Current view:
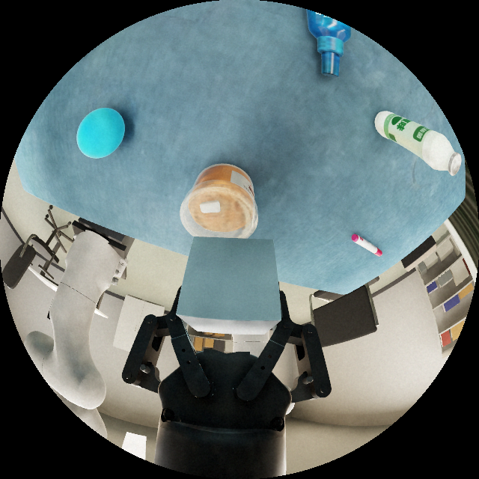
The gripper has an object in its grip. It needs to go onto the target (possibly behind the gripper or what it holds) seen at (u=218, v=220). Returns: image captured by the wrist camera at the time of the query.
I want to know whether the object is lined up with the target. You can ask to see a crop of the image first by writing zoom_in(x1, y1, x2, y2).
zoom_in(60, 100, 320, 360)
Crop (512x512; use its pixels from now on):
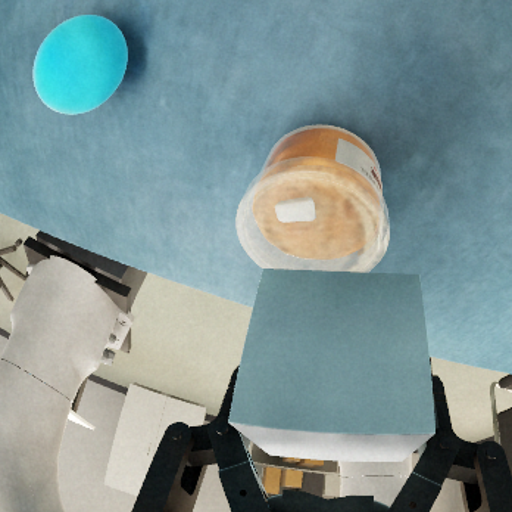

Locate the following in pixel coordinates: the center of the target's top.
[311, 237]

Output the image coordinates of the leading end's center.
[341, 314]

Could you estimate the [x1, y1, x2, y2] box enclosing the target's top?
[235, 170, 389, 286]

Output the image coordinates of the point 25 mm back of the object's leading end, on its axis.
[338, 358]

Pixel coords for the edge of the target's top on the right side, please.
[388, 247]

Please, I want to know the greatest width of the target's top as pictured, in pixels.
155 px

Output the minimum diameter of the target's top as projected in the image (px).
115 px

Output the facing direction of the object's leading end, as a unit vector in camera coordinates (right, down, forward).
[0.03, -0.76, 0.65]

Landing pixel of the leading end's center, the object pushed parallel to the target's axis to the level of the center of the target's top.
[344, 264]

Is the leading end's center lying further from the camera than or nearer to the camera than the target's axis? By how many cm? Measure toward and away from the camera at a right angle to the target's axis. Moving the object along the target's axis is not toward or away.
Further, 1.81 cm

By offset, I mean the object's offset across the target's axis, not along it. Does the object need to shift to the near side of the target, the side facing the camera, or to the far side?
near

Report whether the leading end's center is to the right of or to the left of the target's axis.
Right

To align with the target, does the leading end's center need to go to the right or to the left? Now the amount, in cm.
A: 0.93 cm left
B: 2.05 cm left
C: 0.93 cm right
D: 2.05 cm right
B
